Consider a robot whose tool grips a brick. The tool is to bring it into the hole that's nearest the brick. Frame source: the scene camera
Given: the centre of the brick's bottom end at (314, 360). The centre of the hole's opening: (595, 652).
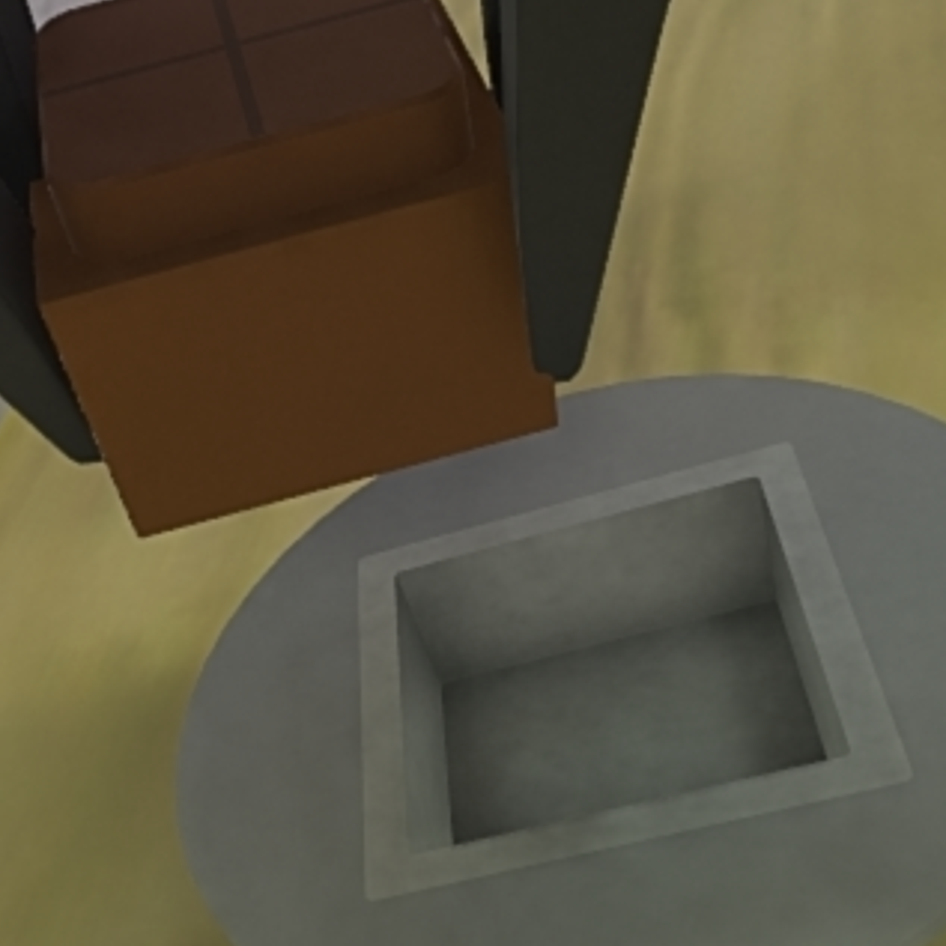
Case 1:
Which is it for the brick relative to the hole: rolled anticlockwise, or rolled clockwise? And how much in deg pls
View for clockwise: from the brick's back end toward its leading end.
Anticlockwise, 9 degrees

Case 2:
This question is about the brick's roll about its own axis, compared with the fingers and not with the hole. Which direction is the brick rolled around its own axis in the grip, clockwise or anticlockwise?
Anticlockwise

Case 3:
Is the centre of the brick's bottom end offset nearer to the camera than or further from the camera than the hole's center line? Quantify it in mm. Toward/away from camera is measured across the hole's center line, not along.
Further, 20 mm

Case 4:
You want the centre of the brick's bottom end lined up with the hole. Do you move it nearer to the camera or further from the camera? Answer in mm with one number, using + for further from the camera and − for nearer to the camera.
-20

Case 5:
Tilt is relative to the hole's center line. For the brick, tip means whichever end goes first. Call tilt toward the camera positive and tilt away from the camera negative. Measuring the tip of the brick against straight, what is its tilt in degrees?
-4°

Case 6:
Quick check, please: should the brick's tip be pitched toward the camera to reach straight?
Yes

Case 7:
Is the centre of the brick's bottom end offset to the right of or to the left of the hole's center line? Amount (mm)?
Left, 13 mm

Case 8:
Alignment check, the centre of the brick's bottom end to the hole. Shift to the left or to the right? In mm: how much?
Right, 13 mm

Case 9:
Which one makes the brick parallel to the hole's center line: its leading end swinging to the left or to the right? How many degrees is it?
Right, 7 degrees

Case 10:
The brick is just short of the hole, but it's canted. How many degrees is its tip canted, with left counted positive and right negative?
+7°

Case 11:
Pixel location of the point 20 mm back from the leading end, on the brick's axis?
(249, 110)

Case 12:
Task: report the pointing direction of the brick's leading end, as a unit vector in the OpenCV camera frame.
[0.16, 0.60, 0.79]

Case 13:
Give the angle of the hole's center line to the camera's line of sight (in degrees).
46 degrees

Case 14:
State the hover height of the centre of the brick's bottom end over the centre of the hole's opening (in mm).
21 mm

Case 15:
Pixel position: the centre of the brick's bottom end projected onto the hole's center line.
(533, 439)

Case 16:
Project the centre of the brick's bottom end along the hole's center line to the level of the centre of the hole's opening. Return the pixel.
(395, 558)

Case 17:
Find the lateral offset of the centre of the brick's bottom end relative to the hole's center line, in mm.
24 mm
